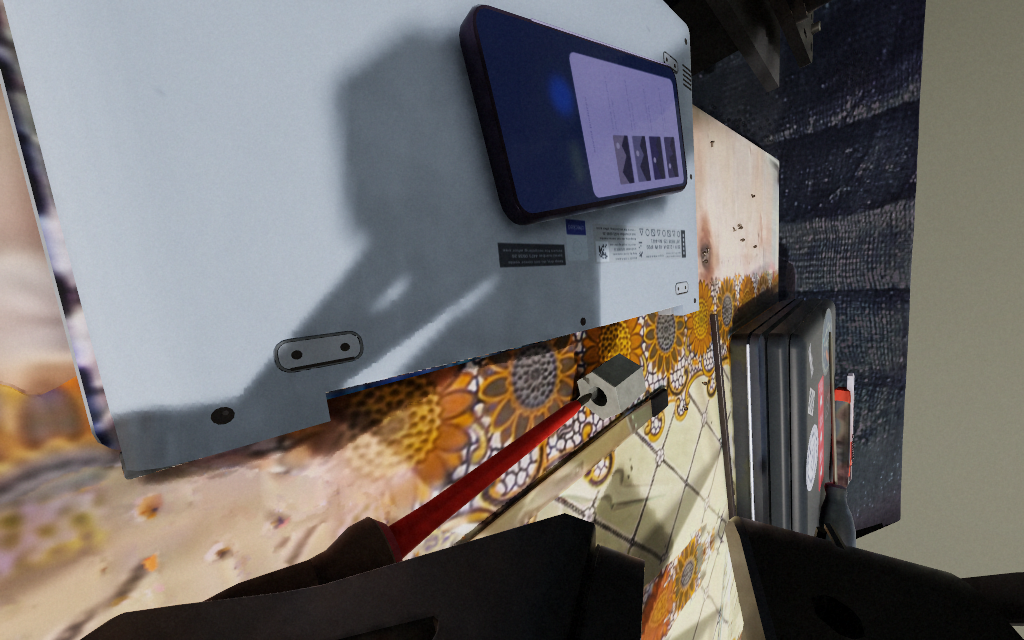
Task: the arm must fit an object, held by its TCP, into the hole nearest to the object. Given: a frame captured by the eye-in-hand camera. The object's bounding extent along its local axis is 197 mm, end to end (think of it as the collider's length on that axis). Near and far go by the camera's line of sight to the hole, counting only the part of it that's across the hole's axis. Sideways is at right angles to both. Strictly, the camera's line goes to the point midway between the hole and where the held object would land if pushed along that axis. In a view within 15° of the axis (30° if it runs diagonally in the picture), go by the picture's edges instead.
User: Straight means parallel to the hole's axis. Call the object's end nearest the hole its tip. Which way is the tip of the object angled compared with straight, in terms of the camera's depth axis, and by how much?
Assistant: Away from the camera, 10°

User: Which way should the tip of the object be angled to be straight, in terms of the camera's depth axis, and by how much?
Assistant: Toward the camera, 10°

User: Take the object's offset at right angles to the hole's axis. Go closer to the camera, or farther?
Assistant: Farther.

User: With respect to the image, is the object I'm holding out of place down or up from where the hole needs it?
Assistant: up

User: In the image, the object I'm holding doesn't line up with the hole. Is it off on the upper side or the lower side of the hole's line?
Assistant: upper
